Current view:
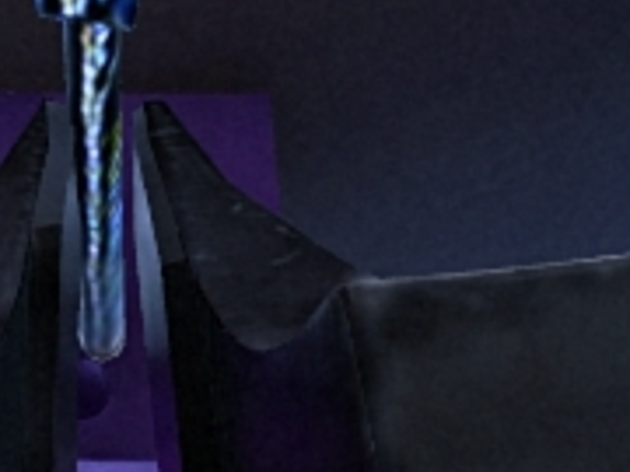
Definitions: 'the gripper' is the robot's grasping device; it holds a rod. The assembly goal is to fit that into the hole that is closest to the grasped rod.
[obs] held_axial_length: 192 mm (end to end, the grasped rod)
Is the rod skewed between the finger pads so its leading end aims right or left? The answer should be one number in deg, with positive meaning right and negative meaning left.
-1

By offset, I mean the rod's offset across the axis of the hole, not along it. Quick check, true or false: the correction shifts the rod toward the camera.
True

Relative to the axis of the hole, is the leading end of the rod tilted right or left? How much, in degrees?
Left, 1 degree

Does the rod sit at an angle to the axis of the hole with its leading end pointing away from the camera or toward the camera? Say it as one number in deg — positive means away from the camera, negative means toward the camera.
-1
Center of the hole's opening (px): (80, 389)
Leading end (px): (102, 338)
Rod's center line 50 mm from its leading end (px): (105, 184)
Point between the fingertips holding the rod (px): (99, 95)
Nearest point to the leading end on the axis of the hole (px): (78, 368)
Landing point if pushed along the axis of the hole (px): (102, 359)
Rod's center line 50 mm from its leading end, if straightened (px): (96, 188)
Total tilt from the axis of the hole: 1 degree
